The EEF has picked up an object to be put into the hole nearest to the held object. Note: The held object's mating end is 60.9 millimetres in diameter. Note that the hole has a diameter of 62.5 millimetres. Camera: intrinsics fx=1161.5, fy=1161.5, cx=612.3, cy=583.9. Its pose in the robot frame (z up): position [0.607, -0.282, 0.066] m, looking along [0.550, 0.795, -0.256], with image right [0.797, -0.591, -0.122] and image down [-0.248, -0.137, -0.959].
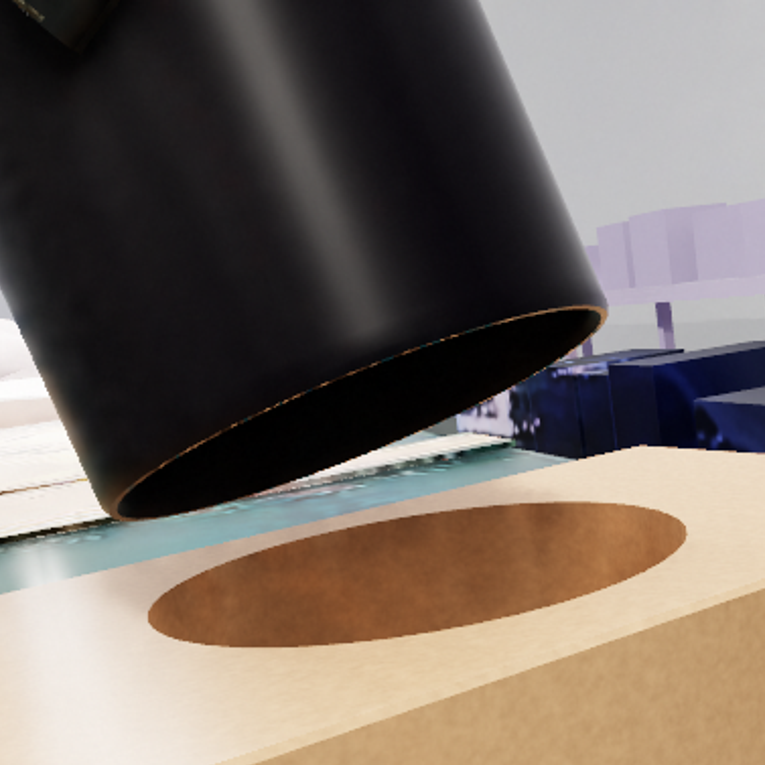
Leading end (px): [369, 418]
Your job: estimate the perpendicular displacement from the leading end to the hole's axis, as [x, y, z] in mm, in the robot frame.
[2.6, -2.6, 0.0]
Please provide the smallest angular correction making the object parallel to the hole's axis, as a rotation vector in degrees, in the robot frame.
[18, 7, 0]
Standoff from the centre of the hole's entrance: 17.3 mm
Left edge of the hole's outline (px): [151, 605]
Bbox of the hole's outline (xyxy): [147, 501, 685, 647]
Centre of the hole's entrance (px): [424, 560]
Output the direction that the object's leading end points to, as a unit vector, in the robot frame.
[0.12, -0.31, -0.94]
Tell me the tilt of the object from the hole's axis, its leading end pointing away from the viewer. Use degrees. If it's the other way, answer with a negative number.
-14
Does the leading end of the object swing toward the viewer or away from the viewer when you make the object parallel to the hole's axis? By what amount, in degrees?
14° away
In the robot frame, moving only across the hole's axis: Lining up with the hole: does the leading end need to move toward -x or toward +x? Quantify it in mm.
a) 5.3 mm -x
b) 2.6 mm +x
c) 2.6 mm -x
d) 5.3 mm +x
b
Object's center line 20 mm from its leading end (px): [298, 257]
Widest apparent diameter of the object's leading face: 545 px
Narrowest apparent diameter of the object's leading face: 84 px
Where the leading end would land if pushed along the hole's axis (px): [395, 563]
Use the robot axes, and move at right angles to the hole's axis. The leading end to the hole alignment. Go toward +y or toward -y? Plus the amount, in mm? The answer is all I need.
2.6 mm -y
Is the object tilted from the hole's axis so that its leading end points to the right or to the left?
Right
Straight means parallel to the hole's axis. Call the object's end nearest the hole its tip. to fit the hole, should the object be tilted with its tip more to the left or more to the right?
left
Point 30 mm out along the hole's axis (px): [381, 302]
